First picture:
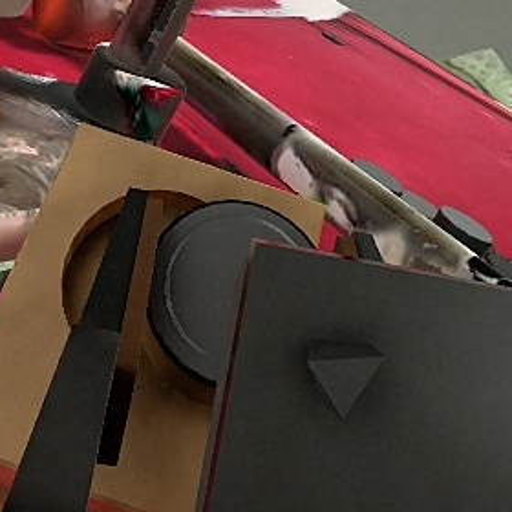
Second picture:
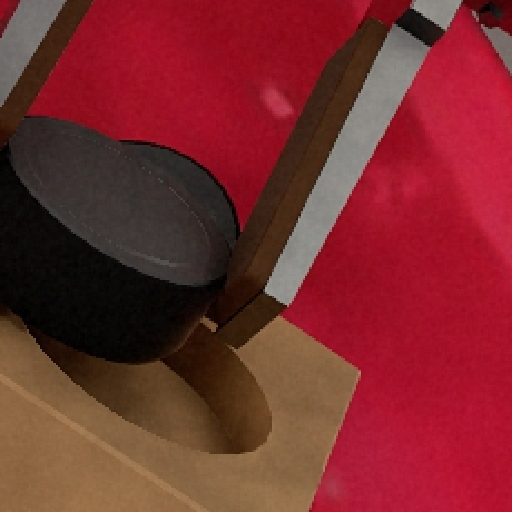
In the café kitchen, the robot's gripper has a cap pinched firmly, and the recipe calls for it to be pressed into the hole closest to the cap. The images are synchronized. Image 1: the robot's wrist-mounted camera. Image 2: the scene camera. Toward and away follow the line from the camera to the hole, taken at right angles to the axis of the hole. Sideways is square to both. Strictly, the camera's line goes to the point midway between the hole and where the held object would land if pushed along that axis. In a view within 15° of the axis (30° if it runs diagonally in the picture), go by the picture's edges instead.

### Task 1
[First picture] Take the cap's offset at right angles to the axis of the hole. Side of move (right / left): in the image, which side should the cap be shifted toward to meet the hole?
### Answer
Left

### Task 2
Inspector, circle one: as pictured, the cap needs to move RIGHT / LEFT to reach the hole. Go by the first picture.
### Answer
Left

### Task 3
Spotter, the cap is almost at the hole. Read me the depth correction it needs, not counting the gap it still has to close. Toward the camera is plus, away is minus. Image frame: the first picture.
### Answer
-1 mm
